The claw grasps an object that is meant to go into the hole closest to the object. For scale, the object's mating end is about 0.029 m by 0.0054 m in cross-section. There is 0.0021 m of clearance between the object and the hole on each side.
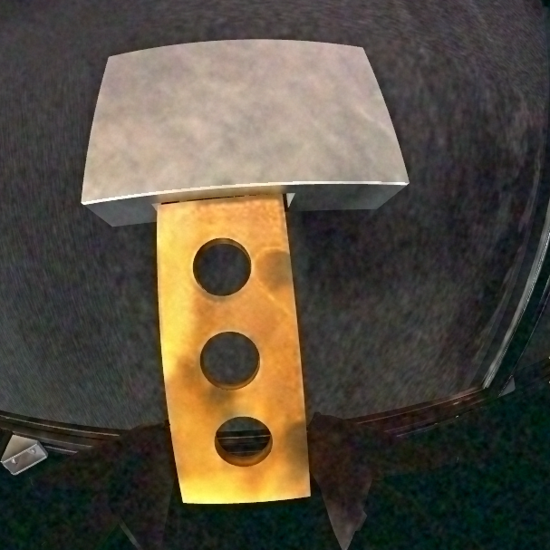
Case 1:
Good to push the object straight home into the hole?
No. Move the object 2.9 mm further from the camera. Then guide it straight in.
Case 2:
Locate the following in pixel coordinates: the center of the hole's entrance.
[223, 204]
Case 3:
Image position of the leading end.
[220, 201]
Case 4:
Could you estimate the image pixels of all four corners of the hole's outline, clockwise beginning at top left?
[151, 203], [295, 193], [288, 207], [161, 217]
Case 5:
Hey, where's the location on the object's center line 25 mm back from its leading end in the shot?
[226, 311]
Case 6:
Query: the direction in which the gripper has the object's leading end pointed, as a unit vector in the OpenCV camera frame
[-0.08, -0.99, 0.14]
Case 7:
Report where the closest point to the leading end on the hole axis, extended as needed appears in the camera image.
[223, 205]
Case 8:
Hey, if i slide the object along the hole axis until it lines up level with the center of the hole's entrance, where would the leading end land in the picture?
[219, 200]
